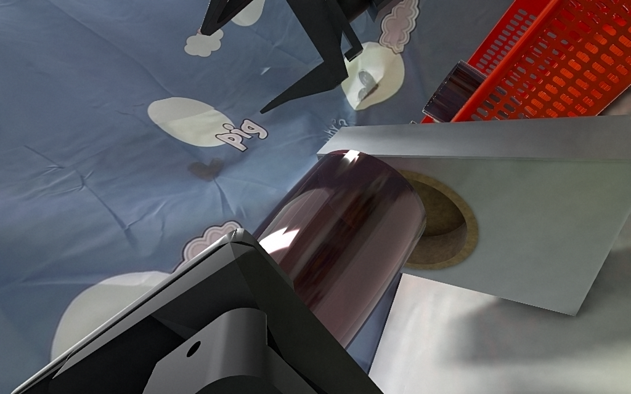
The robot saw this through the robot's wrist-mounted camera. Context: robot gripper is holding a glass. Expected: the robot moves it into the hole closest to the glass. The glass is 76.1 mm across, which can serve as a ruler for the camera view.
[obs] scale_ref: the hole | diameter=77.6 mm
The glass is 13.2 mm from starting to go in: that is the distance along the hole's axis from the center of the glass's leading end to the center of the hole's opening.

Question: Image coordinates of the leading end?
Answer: [364, 201]

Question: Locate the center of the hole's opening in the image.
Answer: [402, 224]

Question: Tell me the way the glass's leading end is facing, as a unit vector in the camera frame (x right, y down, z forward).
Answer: [0.59, -0.64, 0.49]

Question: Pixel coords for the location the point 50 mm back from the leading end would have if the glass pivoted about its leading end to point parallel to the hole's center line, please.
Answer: [328, 262]

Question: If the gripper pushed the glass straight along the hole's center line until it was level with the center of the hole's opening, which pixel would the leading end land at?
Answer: [371, 189]

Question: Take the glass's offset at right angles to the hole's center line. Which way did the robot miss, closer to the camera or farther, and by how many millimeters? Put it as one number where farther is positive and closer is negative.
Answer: -18.3 mm

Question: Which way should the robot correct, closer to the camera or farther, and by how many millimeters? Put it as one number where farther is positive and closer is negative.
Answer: +18.3 mm

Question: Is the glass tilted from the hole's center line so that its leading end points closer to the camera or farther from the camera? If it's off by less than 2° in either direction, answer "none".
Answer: closer

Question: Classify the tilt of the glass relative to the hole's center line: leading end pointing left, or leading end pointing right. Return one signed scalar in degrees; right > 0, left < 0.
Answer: 6.6
